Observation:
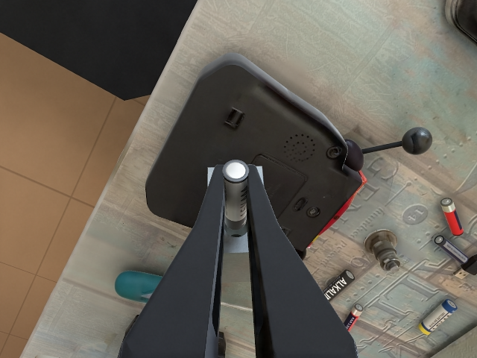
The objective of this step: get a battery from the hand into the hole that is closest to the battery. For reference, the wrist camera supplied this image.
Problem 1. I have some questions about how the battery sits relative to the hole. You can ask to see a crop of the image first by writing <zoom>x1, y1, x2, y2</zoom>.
<zoom>190, 170, 290, 270</zoom>
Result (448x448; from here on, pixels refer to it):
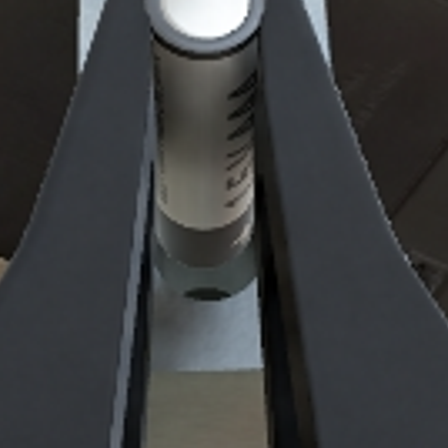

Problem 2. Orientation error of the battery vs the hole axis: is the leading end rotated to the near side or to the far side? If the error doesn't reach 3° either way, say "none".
none

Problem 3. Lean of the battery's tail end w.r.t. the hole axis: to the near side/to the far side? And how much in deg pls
1° to the far side

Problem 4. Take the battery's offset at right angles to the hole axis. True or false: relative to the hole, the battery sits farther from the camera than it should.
False

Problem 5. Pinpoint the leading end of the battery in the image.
(203, 231)

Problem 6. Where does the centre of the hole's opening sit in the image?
(208, 249)

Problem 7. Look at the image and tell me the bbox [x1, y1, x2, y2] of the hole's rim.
[153, 199, 264, 301]

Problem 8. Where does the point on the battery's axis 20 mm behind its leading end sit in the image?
(204, 141)

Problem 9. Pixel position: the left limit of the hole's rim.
(153, 247)

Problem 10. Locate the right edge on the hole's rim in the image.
(264, 251)

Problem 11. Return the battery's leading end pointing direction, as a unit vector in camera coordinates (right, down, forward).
[-0.01, 0.54, 0.84]

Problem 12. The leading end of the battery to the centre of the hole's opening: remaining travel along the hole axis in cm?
1.00 cm

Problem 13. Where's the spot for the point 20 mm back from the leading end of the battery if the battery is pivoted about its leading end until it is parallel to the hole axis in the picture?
(206, 143)

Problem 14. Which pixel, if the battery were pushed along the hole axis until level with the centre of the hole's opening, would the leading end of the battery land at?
(202, 269)
